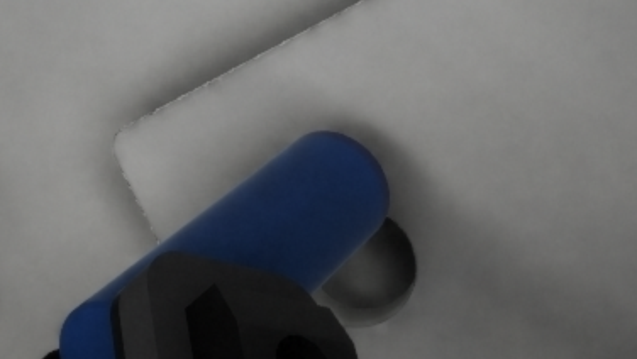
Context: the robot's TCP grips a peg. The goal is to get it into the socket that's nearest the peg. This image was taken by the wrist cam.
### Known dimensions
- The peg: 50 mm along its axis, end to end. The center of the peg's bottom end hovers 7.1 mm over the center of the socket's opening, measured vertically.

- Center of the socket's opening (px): [354, 266]
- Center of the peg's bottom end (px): [335, 185]
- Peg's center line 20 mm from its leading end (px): [263, 248]
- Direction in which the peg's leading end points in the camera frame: [0.52, -0.31, 0.80]
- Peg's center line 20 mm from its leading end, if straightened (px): [317, 201]
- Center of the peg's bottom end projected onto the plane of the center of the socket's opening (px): [341, 180]

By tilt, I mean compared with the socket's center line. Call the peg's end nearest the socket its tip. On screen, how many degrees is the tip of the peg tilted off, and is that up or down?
18°, up

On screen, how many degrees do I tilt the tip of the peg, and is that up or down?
18°, down

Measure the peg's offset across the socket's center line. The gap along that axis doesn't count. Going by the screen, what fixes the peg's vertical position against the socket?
Bring it lower

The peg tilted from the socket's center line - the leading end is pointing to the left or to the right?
Right

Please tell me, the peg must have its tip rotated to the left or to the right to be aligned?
To the left.
